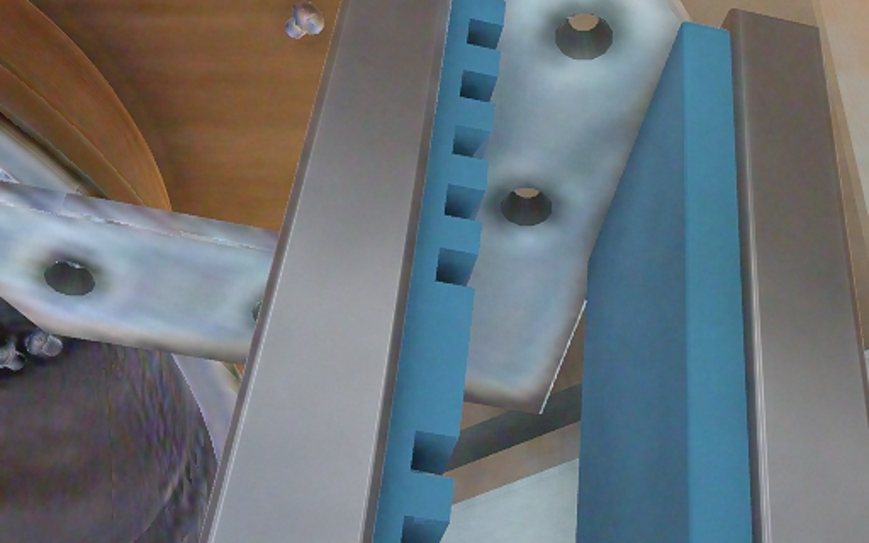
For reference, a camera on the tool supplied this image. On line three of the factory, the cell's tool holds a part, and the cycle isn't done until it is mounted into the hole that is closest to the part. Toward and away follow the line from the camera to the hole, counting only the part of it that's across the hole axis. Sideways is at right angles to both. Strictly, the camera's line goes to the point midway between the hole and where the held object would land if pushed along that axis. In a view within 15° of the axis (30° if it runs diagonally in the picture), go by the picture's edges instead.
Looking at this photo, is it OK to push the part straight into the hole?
Not yet. Tilt the part's tail end 3.8° farther from the camera, pivoting on its leading end. Then guide it straight in.
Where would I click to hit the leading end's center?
(541, 406)
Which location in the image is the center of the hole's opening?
(546, 414)
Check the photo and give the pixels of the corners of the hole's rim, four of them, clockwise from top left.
(349, 474), (773, 306), (778, 344), (341, 512)
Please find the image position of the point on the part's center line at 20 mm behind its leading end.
(398, 252)
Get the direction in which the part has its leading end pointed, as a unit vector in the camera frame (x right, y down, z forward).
[0.50, 0.66, 0.56]
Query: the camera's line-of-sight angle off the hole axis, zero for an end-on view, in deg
51.4
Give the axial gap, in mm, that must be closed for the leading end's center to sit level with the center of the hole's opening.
1 mm
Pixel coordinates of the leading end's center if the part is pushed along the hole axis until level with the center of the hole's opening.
(548, 414)
